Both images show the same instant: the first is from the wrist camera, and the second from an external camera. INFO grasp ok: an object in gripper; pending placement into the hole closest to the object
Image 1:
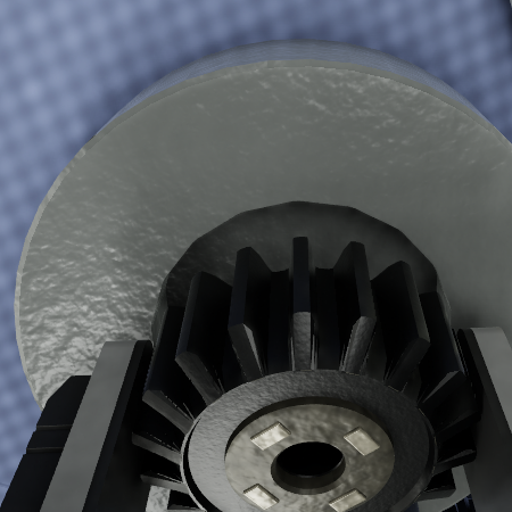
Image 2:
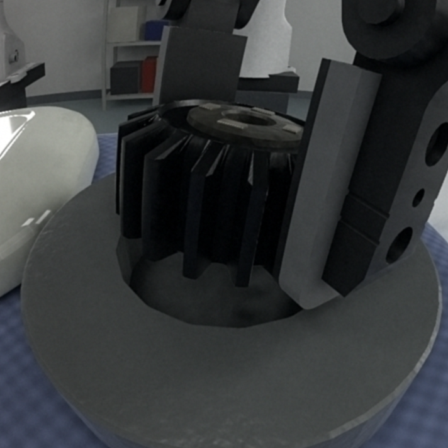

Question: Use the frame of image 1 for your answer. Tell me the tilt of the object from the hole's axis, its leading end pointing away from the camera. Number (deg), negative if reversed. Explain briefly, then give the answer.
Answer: If it were straight, the object would be seen about 35° from end-on
It's seen about 43° from end-on
Its rear end leans 43 - 35 = 8° further from the camera, so its leading end points nearer to the camera
So: -8

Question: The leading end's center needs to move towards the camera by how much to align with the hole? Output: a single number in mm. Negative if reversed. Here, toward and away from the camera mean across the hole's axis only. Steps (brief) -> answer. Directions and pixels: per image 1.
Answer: Image 1: leading end at [307, 359], hole at [303, 340]
Image 2: leading end at [230, 214], hole at [230, 235]
Let g be the gap along the axis, d the offset away from image 1's camera, and s the offset to the right in image 1
s ≈ 0.6 mm
In image 1 it looks 3.2 mm out along the axis: 0.55 g + 0.84 d = 3.2
In image 2 it looks 4.7 mm out along the axis: 0.8 g + 0.31 d + 0.51 s = 4.7
Solving: g = 5.4 mm, d = 0.3 mm
So: 0.3
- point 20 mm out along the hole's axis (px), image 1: [304, 412]
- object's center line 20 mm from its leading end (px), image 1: [310, 454]
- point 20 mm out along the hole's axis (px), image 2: [232, 156]
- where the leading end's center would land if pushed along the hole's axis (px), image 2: [230, 233]
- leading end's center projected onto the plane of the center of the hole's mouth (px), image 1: [307, 342]
